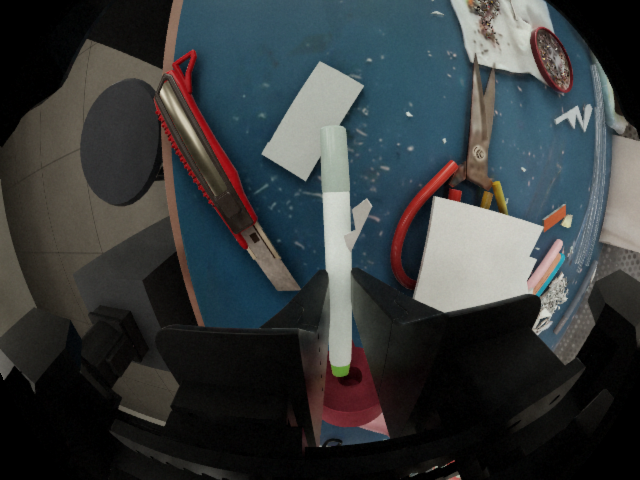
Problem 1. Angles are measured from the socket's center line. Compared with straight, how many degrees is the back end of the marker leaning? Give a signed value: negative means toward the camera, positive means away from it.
+8°

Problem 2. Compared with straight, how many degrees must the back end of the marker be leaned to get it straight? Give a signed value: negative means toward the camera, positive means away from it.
-8°

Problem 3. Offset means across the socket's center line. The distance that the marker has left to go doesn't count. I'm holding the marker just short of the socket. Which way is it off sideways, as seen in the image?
Left.

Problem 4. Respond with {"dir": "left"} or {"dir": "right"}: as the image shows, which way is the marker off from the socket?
{"dir": "left"}
